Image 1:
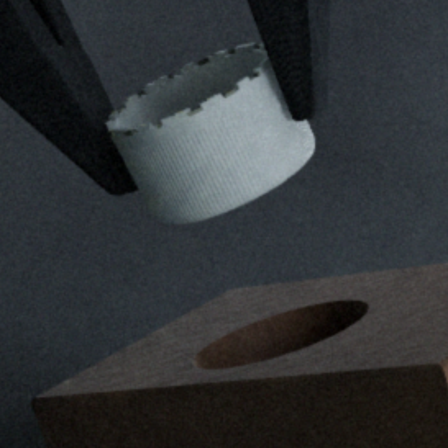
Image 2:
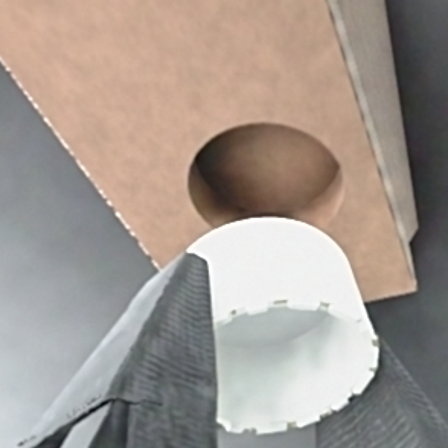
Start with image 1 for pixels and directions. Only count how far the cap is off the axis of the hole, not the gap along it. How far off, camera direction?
1.7 mm too close to the camera.
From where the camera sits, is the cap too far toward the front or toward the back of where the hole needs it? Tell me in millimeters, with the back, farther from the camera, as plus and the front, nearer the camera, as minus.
-1.7 mm
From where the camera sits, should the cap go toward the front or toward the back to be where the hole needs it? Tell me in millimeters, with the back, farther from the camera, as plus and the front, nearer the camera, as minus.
+1.7 mm
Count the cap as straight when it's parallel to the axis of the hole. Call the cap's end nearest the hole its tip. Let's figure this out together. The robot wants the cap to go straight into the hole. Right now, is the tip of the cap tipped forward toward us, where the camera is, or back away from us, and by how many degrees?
Back away from us, 7 degrees.
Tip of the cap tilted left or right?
Right
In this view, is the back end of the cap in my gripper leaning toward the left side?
Yes
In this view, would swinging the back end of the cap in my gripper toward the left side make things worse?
Yes
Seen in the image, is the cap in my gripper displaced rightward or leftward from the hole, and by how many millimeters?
Rightward, 0.9 mm
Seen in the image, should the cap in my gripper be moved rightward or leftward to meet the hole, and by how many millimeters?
Leftward, 0.9 mm
